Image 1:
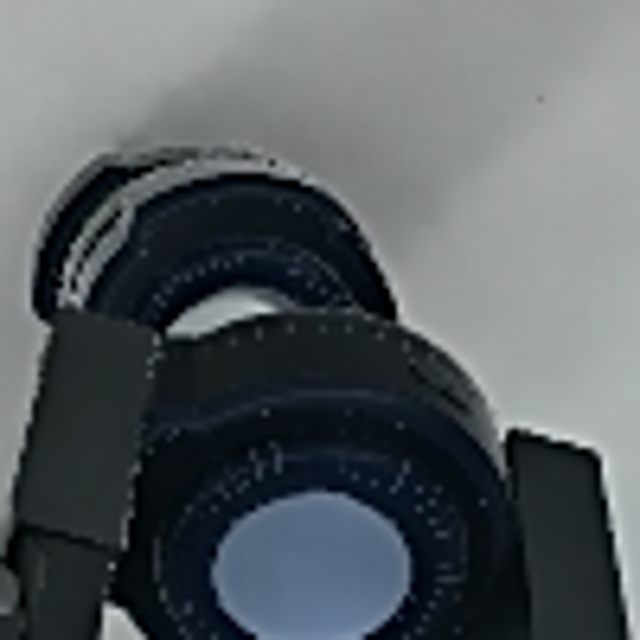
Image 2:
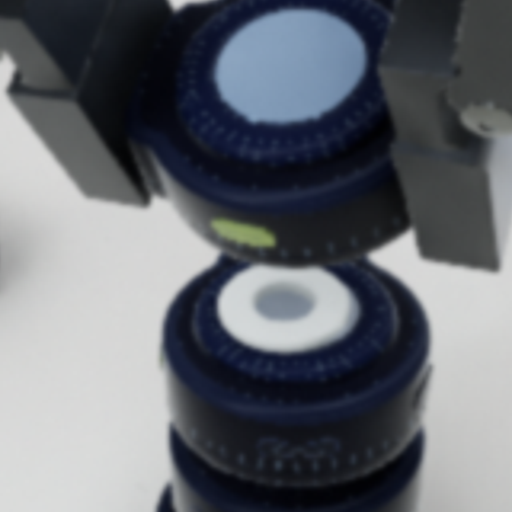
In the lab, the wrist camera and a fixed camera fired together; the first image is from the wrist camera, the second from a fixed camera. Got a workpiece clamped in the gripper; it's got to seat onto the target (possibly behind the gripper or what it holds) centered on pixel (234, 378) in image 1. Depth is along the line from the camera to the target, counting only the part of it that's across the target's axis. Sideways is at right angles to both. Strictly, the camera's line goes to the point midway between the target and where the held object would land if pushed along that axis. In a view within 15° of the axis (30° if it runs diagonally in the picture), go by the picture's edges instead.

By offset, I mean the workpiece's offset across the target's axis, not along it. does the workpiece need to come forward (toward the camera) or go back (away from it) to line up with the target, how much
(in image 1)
forward, 2 mm

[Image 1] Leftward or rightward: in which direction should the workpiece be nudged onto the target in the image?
Leftward

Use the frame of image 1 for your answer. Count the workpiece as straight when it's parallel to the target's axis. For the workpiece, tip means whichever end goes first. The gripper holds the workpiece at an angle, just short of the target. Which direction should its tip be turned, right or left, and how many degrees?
Left, 16 degrees

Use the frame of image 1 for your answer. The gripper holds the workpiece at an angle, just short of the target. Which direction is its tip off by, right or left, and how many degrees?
Right, 16 degrees

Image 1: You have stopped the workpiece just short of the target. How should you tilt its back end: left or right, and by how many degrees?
Right, 16°

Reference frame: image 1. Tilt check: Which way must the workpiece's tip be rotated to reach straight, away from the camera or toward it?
The tip must be rotated 14° away from the camera.
